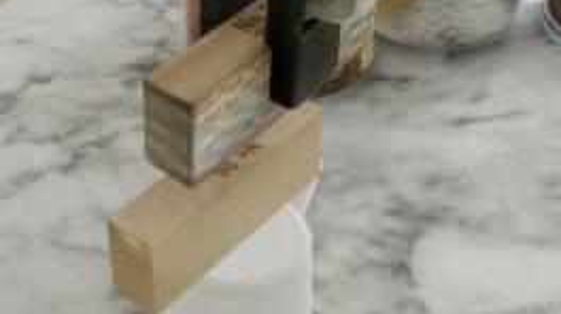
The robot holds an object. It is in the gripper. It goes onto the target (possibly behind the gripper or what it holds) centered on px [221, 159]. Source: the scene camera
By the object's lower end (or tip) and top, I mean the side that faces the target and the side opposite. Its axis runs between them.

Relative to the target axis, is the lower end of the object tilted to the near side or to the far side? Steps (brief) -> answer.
Lower end at (263, 99)
10 mm back along its center line: (266, 67)
If it were straight, that would be at (263, 66)
The difference has a component of 1.4 px to the near side
At about 2.22 px/mm, that's 1.4 / 2.22 = 0.6 mm
Its top leans asin(0.6 / 10) = 3° that way, so its lower end points to the far side
Final answer: Far side
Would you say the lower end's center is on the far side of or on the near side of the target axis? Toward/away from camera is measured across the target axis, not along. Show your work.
Lower end at (263, 99), target at (221, 159)
Gap along the axis ≈ 21.7 mm
Pushed straight on, it lands at (263, 167)
Its miss has a component of 5.5 px to the near side
Scale that way ≈ 2.42 px/mm
Offset = 5.5 / 2.42 = 2.3 mm
Final answer: Near side
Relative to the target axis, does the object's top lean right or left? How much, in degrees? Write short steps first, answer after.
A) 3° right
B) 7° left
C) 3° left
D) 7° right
Lower end at (263, 99)
10 mm back along its center line: (266, 67)
If it were straight, that would be at (263, 66)
The difference has a component of 2.1 px right
At about 4.27 px/mm, that's 2.1 / 4.27 = 0.5 mm
Its top leans asin(0.5 / 10) = 3° that way, so its lower end points left
Final answer: A
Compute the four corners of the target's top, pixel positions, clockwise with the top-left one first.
(102, 219), (279, 87), (326, 107), (148, 249)
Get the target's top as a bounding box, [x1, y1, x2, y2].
[102, 87, 326, 249]
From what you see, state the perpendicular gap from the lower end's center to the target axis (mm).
11.0 mm
